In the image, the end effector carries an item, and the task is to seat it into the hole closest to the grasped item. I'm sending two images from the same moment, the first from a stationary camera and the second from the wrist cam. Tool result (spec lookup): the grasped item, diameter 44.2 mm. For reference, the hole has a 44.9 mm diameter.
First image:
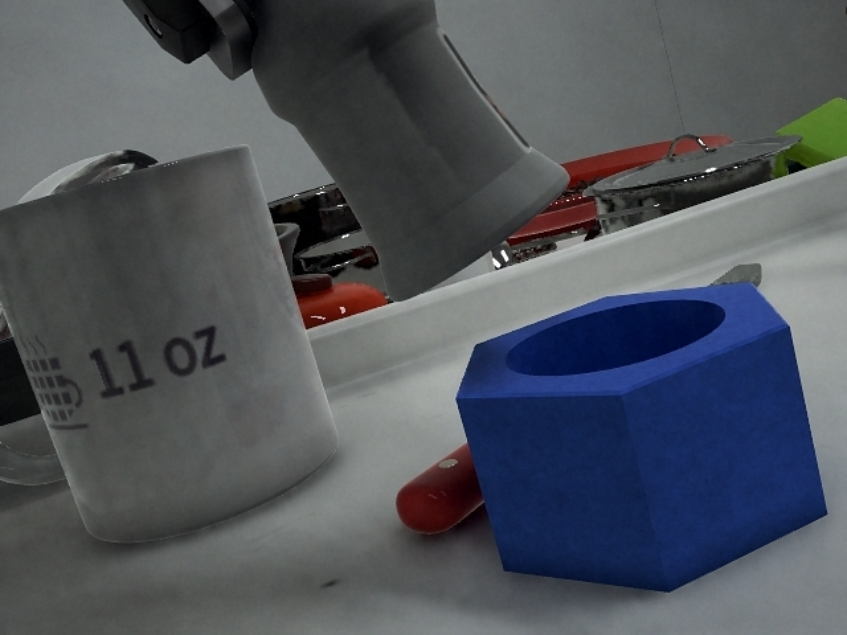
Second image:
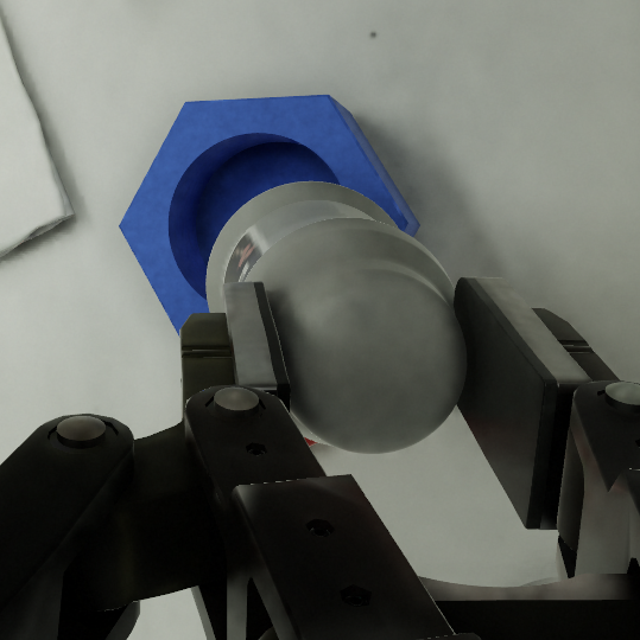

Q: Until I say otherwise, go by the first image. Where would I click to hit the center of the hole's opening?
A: x=611, y=335

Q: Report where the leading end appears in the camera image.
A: x=481, y=241

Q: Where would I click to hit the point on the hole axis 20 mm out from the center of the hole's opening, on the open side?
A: x=588, y=240

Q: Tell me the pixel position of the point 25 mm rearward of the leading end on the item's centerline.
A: x=411, y=139

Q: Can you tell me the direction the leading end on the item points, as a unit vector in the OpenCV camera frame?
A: [0.58, 0.80, 0.15]

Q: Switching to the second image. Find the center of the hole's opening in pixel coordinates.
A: x=256, y=224

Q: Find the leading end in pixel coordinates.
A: x=308, y=283

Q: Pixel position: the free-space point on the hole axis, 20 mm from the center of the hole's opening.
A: x=236, y=223

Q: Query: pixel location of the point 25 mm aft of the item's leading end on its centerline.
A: x=327, y=306

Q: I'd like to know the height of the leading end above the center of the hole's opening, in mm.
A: 24.9

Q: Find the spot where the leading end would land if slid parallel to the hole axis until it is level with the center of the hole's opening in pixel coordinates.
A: x=327, y=279

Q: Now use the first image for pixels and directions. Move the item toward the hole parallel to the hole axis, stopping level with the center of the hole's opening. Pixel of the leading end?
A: x=511, y=353

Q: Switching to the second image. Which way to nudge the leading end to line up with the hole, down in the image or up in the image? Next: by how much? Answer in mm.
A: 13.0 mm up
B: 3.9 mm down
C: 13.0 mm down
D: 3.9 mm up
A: A

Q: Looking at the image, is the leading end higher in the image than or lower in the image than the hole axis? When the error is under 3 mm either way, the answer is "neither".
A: lower

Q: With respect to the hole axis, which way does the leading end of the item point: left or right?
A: left

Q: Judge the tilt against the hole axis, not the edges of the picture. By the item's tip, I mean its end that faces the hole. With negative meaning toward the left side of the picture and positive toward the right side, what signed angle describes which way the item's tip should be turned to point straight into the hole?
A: +18°

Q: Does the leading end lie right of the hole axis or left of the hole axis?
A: right

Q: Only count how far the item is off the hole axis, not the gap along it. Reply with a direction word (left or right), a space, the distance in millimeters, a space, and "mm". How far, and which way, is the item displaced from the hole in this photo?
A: right 17.1 mm

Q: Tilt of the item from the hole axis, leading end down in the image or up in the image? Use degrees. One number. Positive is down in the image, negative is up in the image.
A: -8

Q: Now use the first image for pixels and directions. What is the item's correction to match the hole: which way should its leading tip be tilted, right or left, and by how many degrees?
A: Left, 20 degrees

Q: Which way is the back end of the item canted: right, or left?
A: It's canted left.
